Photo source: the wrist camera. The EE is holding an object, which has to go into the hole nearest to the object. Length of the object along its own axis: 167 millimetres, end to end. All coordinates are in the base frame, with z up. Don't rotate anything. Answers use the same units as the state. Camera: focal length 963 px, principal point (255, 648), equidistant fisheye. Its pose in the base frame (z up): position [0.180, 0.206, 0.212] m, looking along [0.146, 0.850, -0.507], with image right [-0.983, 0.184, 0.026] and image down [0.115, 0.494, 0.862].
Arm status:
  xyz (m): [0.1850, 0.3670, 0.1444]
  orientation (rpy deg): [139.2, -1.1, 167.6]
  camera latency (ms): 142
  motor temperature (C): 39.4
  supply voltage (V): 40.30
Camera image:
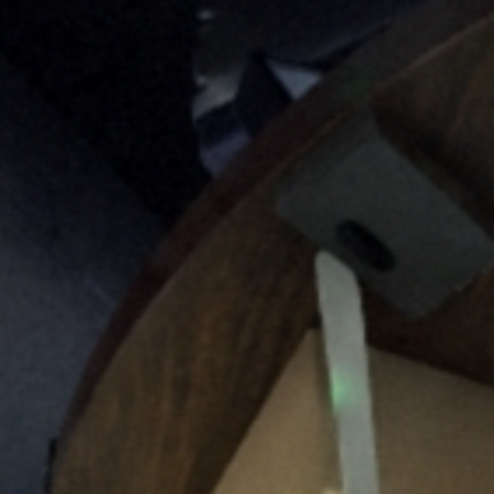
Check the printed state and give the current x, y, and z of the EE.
[0.1850, 0.3670, 0.1444]
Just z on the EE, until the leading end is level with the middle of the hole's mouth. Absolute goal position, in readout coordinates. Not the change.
[0.1850, 0.3670, 0.1430]
